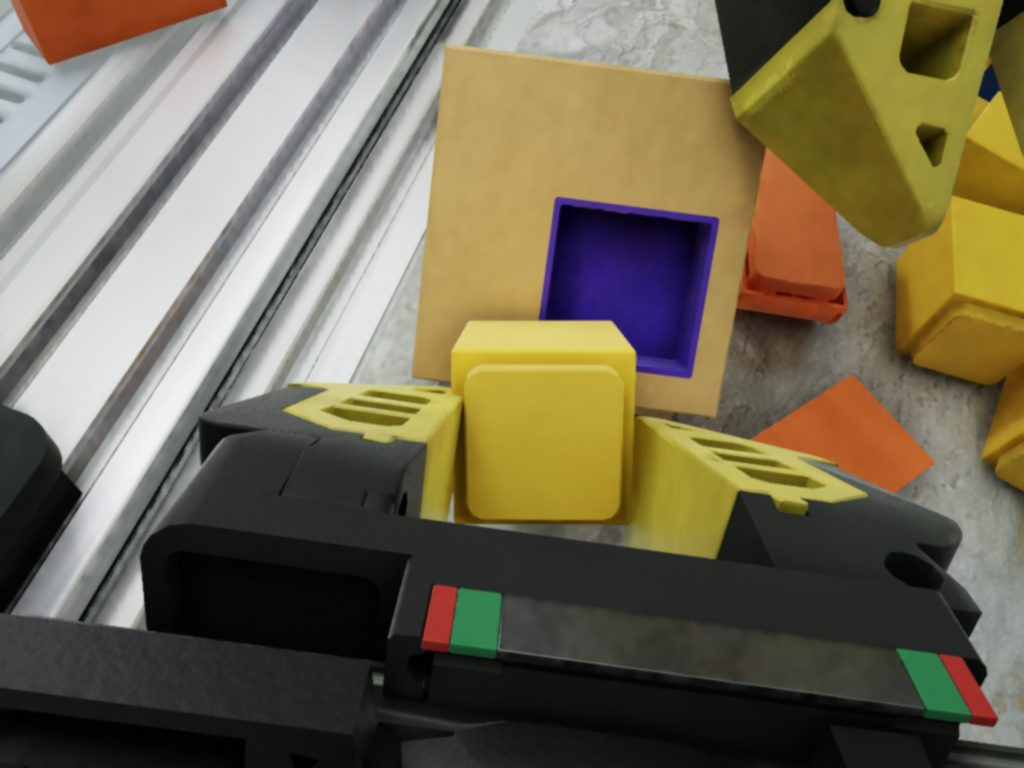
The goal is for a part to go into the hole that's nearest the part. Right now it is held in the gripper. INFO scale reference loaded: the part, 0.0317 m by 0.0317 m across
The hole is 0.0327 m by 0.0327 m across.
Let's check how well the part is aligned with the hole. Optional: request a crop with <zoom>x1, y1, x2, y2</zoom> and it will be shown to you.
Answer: <zoom>330, 90, 880, 640</zoom>
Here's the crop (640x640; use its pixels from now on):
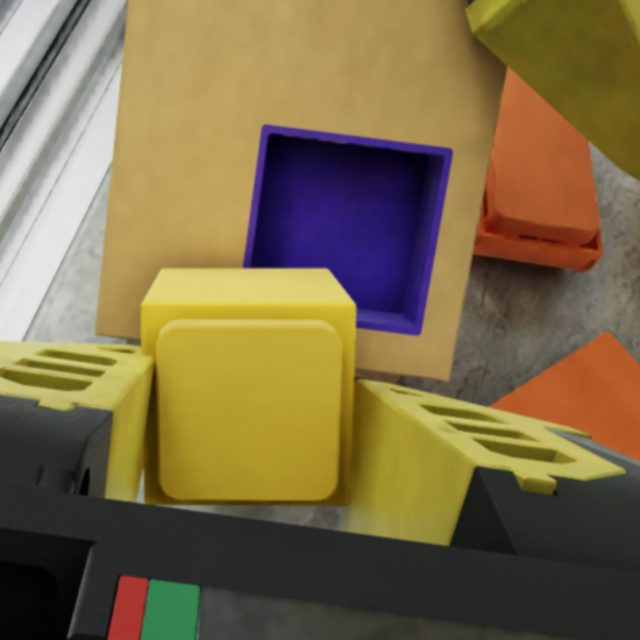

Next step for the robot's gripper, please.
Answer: Twist the part 7 degrees clockwise, as seen from its back end. Move the part 18 mm right and 22 mm up in the image. Then push it straight in.

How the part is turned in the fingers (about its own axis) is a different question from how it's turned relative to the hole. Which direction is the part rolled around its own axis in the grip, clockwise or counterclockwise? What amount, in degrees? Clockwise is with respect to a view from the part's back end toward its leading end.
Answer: 8 degrees counterclockwise

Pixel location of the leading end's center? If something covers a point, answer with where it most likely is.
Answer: (244, 351)

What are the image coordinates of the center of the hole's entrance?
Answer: (342, 232)

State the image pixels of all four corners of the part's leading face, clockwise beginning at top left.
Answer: (160, 268), (329, 268), (325, 431), (162, 430)

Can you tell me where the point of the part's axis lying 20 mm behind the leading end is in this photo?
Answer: (245, 376)

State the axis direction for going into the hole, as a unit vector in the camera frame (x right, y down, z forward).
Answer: [0.04, -0.21, 0.98]

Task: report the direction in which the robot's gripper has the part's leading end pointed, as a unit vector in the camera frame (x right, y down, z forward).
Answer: [0.02, -0.21, 0.98]

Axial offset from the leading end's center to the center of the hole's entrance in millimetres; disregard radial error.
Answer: Can't tell exactly when looking along the axis: roughly 0 to 17 mm. A look from the side would settle it.

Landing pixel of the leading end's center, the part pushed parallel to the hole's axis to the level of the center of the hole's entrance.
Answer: (244, 348)

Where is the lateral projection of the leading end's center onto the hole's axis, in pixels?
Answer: (344, 233)

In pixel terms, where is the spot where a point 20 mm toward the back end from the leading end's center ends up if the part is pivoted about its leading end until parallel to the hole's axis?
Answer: (243, 376)

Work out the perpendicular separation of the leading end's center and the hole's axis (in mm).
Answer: 29

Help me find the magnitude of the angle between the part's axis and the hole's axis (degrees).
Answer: 1
